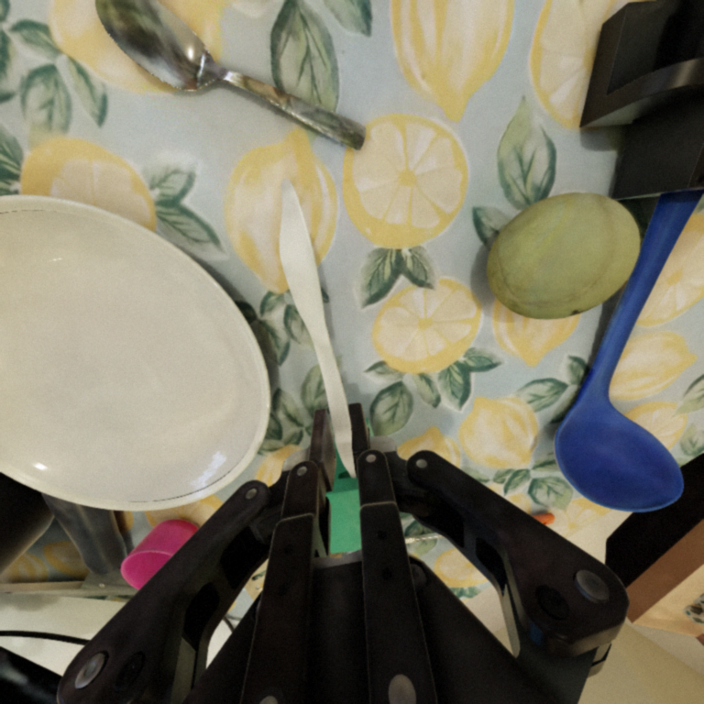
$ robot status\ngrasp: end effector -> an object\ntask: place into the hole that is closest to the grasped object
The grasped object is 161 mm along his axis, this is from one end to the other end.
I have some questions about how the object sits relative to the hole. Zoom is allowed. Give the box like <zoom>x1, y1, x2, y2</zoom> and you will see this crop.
<zoom>300, 420, 400, 520</zoom>
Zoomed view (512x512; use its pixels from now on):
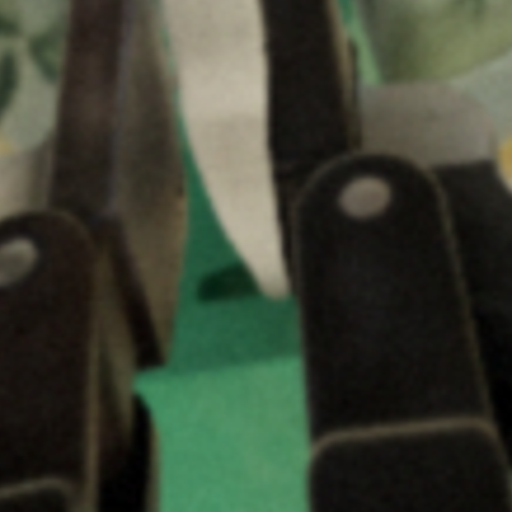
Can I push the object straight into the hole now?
Not yet. Swing the object's rear end 6.5° left, pivoting on its leading end. Shift the object 0.26 cm left and 0.57 cm farther from the camera. Then push it straight in.
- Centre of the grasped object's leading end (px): [280, 290]
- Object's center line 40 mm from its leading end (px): [213, 13]
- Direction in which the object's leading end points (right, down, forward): [0.19, 0.93, 0.32]
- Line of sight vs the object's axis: 45.8°
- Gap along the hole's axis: 0.17 cm
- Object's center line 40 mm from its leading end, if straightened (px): [174, 27]
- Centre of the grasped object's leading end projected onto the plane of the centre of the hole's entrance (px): [284, 300]
